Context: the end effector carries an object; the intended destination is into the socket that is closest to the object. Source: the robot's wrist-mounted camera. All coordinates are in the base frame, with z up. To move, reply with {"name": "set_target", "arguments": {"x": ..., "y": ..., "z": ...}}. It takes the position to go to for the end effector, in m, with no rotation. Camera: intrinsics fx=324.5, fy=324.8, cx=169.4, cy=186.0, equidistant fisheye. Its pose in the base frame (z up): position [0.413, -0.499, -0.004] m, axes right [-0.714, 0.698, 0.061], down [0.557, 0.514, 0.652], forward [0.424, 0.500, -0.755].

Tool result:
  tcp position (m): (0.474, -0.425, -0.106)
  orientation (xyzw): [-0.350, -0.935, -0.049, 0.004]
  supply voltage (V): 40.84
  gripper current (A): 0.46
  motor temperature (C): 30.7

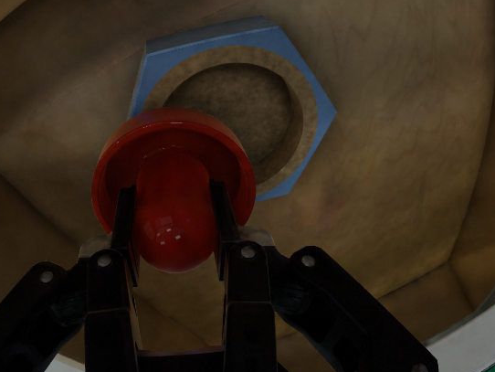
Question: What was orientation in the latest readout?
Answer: [-0.350, -0.935, -0.049, 0.004]
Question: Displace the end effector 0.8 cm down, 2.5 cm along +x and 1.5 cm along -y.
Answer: {"name": "set_target", "arguments": {"x": 0.499, "y": -0.440, "z": -0.114}}
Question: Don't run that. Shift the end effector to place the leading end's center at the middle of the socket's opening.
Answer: {"name": "set_target", "arguments": {"x": 0.440, "y": -0.418, "z": -0.114}}
